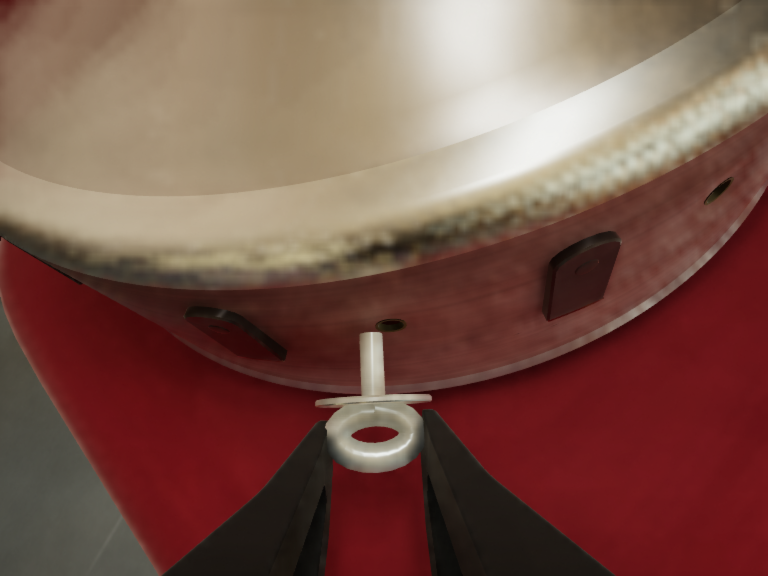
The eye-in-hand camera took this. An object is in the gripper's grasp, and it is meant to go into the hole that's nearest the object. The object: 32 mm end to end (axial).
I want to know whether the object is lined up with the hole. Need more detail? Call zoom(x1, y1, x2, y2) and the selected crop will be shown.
zoom(240, 230, 450, 440)
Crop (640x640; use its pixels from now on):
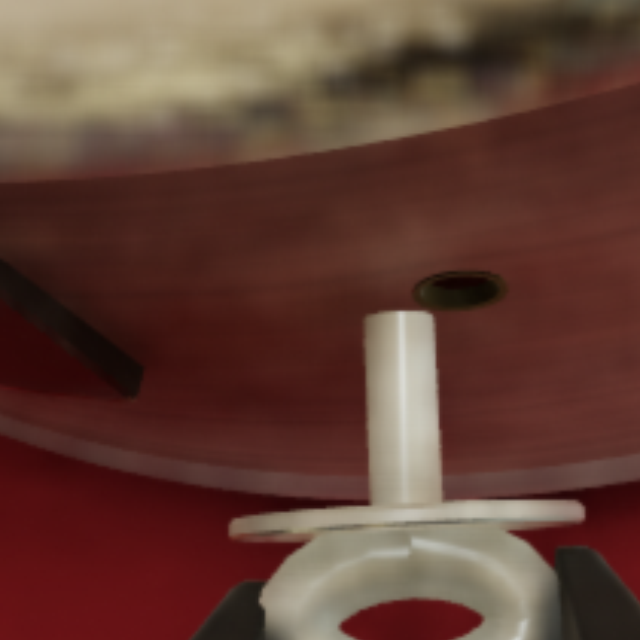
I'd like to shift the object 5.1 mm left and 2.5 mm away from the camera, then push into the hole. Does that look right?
No. That move goes the wrong way. Swing the object's rear end 11.8° towards the camera, pivoting on its leading end. Move the object 5.1 mm right and 2.5 mm away from the camera. Then guide it straight in.
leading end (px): (398, 317)
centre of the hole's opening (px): (460, 293)
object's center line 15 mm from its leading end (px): (406, 509)
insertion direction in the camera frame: [-0.06, -0.88, 0.46]
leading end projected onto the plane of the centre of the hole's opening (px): (397, 285)
